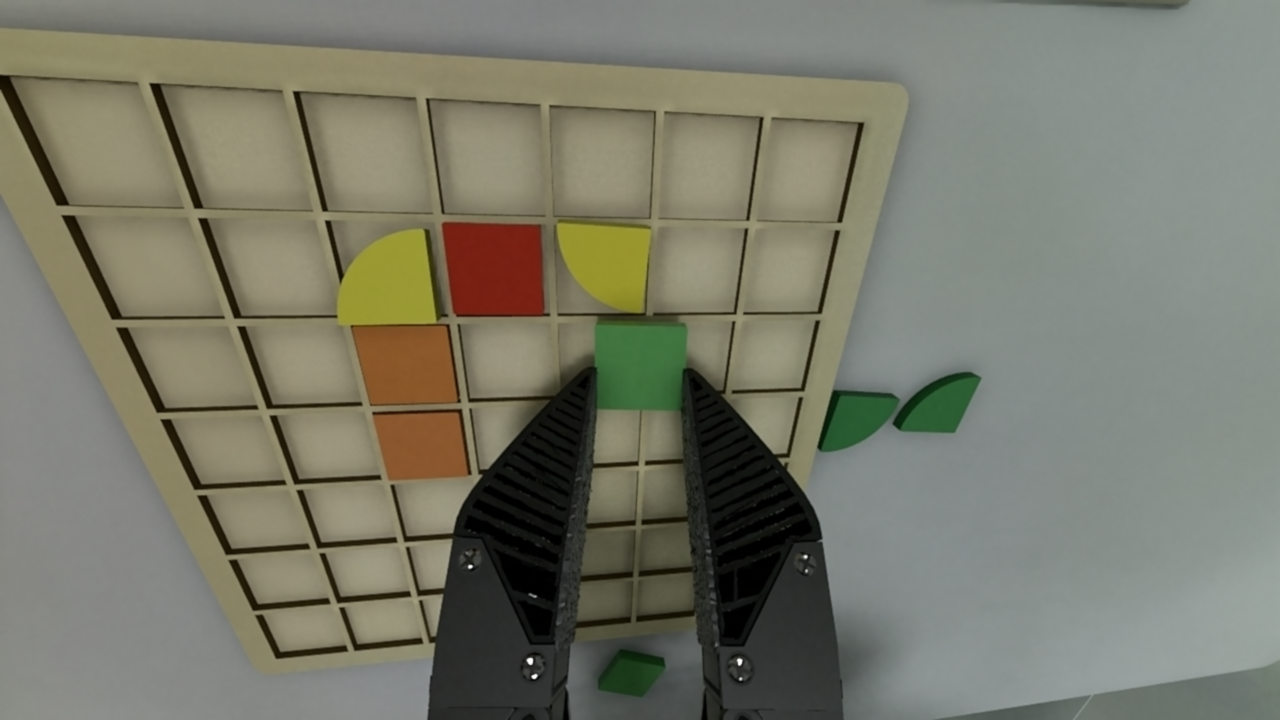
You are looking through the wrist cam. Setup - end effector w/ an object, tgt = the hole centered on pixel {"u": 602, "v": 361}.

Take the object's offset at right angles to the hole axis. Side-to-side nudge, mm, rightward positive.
-11.6 mm

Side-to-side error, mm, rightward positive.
11.6 mm

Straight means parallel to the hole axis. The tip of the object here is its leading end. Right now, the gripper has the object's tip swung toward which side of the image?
Right

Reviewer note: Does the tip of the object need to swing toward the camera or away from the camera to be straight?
The tip needs to swing 6° toward the camera.

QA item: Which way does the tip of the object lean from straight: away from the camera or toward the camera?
The tip leans 6° away from the camera.

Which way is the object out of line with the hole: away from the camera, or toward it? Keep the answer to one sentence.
It is out of line toward the camera.

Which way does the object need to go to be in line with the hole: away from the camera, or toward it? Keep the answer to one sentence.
It needs to go away from the camera.

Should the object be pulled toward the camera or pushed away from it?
pushed
